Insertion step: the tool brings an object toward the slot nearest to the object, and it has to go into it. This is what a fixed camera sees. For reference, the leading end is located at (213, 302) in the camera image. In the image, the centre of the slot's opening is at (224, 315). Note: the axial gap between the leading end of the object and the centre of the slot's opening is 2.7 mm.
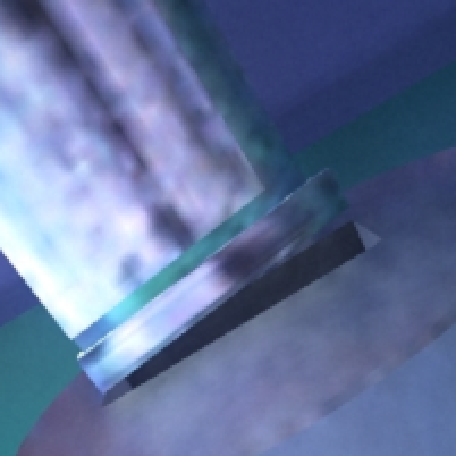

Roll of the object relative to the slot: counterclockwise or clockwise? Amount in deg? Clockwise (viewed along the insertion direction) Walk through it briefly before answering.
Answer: Across its leading end, its midline runs from (102, 387) to (329, 214)
Matched to the slot, that would run from (106, 377) to (343, 211)
So it's rolled about 18° counterclockwise
So: 18° counterclockwise
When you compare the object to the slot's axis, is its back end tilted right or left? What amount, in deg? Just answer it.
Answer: 2° left
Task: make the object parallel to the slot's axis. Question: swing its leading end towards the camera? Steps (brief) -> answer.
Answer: Leading end at (213, 302)
30 mm back along its center line: (80, 103)
If it were straight, that would be at (84, 92)
The difference has a component of 4.5 px away from the camera
At about 1.5 px/mm, that's 4.5 / 1.5 = 3.0 mm
Its back end leans asin(3.0 / 30) = 6° that way, so its leading end points towards the camera
So: no
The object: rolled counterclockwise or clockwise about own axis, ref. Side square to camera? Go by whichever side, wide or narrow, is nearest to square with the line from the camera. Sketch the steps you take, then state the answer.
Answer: Across its leading end, its midline runs from (102, 387) to (329, 214)
Square to the camera, that would run from (103, 382) to (338, 211)
So it's rolled about 10° counterclockwise
So: counterclockwise
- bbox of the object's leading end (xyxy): [101, 205, 353, 395]
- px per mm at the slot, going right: 7.2
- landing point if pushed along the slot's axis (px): (222, 318)
